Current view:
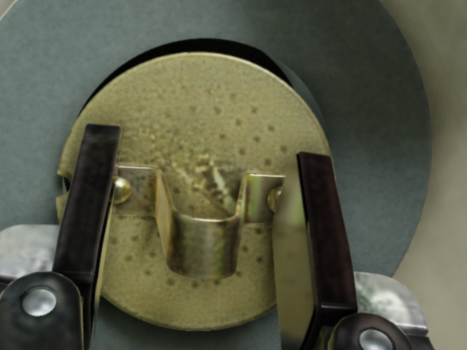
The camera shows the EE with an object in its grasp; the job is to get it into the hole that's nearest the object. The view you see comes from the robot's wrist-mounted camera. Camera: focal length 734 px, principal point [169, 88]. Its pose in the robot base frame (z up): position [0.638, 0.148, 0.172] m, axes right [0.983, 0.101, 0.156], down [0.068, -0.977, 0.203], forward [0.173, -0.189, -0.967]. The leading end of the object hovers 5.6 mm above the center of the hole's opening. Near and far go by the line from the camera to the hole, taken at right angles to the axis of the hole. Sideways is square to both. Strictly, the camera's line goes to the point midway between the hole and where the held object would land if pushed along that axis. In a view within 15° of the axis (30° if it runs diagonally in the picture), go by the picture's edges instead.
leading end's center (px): [197, 191]
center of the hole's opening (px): [201, 175]
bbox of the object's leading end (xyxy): [57, 51, 332, 326]
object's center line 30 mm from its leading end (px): [209, 232]
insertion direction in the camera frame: [-0.16, -0.20, 0.97]
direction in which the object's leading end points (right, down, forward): [-0.03, -0.09, 1.00]
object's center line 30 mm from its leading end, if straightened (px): [230, 251]
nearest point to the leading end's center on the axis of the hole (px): [206, 184]
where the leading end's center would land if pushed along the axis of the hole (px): [192, 183]
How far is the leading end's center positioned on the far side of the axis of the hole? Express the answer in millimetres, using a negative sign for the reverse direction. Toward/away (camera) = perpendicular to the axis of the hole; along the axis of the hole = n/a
+0.3
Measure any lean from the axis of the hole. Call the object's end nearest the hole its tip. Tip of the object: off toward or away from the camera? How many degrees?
Away, 9.4°
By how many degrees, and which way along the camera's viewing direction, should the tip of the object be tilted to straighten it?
9.4° toward the camera
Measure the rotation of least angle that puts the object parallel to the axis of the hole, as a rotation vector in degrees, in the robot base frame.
[6, 8, 0]
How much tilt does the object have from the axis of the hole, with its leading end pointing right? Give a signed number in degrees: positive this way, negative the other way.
+2.7
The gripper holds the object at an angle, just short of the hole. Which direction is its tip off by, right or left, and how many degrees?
Right, 2.7 degrees
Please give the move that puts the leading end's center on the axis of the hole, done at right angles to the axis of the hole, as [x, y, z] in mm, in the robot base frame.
[1.9, 1.8, 0.0]
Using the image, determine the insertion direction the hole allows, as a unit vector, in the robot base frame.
[0.00, 0.00, -1.00]
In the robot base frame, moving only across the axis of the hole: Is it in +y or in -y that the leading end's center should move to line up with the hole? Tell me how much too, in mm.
+y, 1.8 mm
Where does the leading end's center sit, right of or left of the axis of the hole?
left
